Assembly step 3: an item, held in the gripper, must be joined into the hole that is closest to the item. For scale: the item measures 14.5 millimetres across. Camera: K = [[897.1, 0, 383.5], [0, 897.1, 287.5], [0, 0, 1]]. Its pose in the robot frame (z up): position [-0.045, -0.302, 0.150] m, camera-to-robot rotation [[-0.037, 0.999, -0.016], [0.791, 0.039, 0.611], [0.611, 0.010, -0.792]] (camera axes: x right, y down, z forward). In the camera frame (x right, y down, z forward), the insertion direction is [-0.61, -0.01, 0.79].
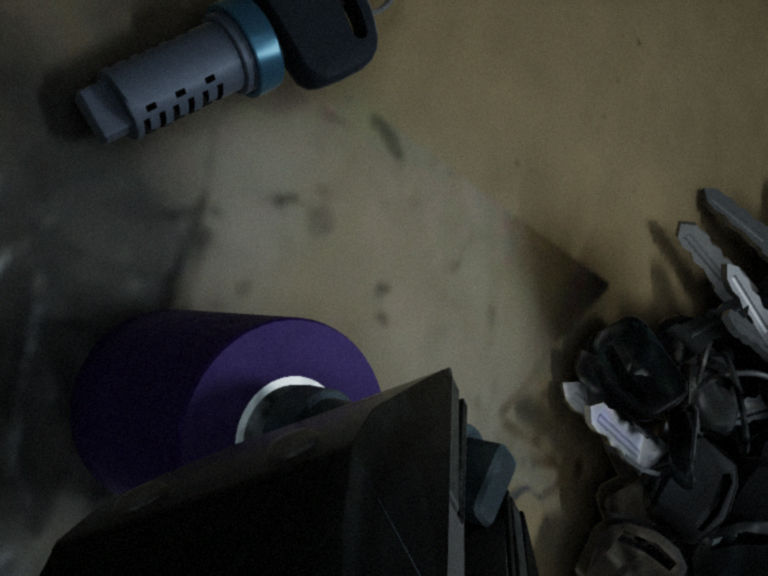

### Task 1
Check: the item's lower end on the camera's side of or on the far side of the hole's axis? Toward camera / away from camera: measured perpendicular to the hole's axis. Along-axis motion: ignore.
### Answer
camera's side
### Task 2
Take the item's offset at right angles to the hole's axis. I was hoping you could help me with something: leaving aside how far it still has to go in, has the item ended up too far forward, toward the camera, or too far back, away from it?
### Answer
forward
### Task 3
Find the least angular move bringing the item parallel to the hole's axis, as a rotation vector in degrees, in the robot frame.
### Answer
[14, -3, 0]
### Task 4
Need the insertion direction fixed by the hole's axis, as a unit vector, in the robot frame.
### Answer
[0.00, 0.00, -1.00]
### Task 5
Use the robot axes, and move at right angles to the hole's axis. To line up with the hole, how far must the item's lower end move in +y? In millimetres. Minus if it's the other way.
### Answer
3
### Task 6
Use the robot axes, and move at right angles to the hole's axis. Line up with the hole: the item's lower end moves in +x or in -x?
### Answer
+x
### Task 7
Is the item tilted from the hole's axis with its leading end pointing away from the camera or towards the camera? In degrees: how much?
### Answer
15° towards
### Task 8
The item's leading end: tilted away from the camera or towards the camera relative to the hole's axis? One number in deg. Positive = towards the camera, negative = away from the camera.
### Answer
15
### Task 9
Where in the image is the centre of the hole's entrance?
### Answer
(291, 439)
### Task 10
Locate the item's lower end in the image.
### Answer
(297, 438)
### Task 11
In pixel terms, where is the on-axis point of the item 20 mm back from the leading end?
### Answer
(419, 467)
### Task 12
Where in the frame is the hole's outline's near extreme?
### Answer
(245, 426)
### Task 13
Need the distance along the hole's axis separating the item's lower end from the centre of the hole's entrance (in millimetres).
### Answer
6
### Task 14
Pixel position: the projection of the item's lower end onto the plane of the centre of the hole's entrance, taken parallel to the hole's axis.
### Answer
(273, 431)
